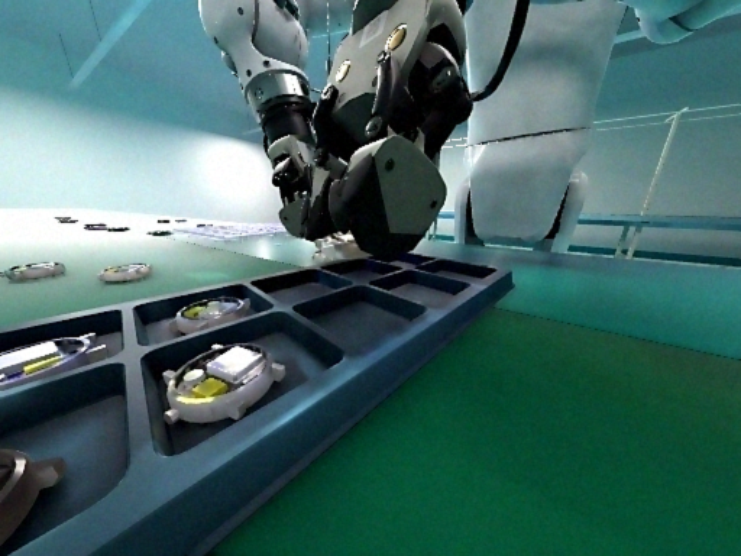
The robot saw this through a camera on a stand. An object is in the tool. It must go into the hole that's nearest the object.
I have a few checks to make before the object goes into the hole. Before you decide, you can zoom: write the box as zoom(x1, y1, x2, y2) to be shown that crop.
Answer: zoom(220, 160, 480, 420)
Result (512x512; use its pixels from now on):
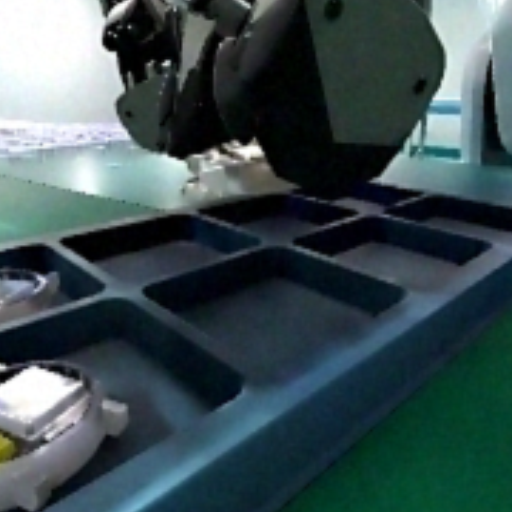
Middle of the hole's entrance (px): [275, 290]
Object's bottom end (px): [264, 178]
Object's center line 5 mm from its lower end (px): [262, 162]
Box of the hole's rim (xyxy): [135, 244, 415, 374]
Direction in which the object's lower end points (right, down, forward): [0.10, 0.92, 0.39]
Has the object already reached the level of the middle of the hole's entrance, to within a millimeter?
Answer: No
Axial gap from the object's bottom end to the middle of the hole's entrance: 33.8 mm
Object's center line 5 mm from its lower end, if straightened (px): [264, 162]
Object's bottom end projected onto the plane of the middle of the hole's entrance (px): [264, 278]
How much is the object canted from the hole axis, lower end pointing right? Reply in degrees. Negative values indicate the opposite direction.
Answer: 7
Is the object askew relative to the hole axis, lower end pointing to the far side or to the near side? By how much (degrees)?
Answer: 5 deg to the far side
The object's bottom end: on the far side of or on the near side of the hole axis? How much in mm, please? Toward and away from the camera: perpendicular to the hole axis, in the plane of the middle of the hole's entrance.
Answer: 10.2 mm to the far side
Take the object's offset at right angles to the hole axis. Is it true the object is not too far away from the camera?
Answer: No
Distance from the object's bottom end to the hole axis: 10.8 mm
